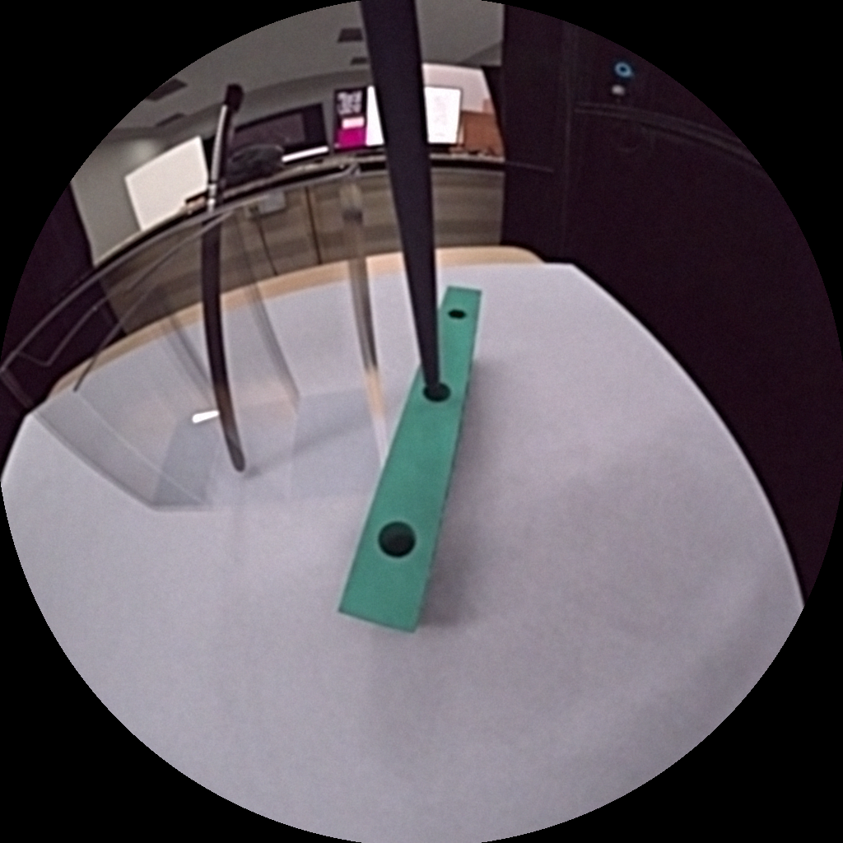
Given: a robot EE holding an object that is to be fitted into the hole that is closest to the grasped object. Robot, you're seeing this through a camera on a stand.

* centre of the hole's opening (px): x=436, y=391
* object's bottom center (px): x=432, y=384
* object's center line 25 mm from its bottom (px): x=424, y=306
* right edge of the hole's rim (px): x=451, y=392
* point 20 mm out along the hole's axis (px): x=439, y=333
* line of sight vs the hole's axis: 43°
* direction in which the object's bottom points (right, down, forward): [0.09, 0.54, 0.84]
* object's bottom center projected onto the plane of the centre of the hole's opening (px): x=431, y=397
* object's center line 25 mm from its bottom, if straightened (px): x=434, y=301
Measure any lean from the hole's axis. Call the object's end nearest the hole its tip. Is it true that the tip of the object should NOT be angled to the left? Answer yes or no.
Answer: no
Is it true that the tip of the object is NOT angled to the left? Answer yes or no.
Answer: yes
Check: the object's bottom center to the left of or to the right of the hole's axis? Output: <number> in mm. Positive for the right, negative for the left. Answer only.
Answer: -1.3
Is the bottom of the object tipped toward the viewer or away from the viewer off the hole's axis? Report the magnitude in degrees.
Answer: 5° away
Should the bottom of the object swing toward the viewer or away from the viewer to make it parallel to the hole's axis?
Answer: toward
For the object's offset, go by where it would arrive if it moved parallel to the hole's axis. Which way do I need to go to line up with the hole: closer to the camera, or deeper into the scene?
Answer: Deeper into the scene.
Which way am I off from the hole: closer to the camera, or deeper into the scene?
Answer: Closer to the camera.
